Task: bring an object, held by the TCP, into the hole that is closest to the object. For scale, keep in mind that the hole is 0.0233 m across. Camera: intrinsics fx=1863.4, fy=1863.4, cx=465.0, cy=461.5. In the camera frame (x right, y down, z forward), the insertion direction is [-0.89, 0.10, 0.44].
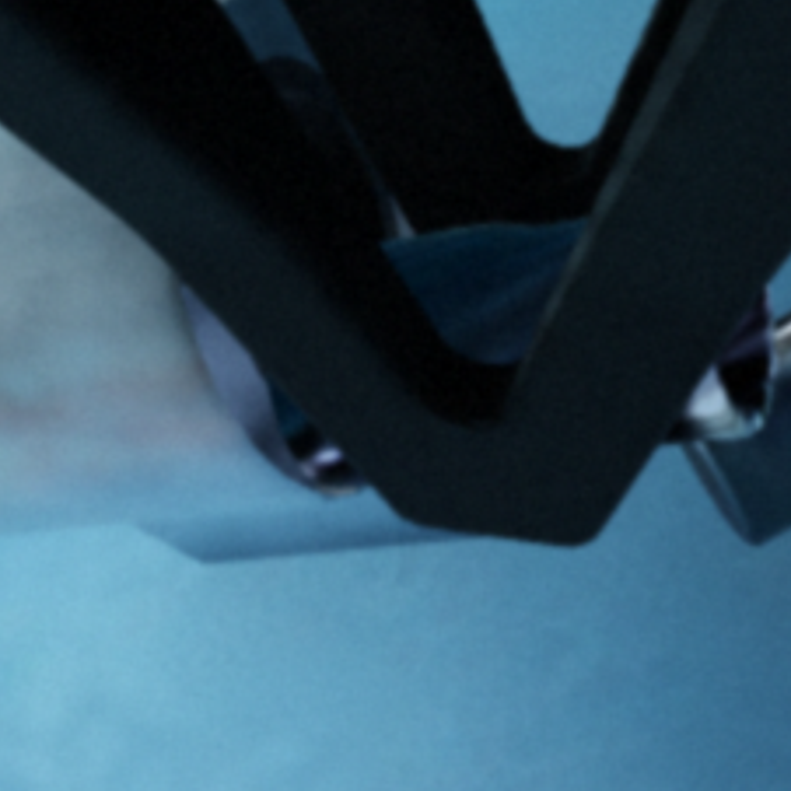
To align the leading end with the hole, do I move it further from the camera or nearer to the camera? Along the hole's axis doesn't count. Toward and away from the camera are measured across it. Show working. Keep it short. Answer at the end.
Leading end at (328, 372), hole at (315, 243)
Gap along the axis ≈ 0.4 mm
Pushed straight in, it lands at (323, 372)
Its miss has a component of 13.2 px nearer to the camera
Scale that way ≈ 6.51 px/mm
Offset = 13.2 / 6.51 = 2.0 mm
Final answer: further
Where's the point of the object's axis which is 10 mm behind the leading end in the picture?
(445, 356)
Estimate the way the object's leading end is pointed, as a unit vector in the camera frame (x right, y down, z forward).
[-0.89, 0.09, 0.45]
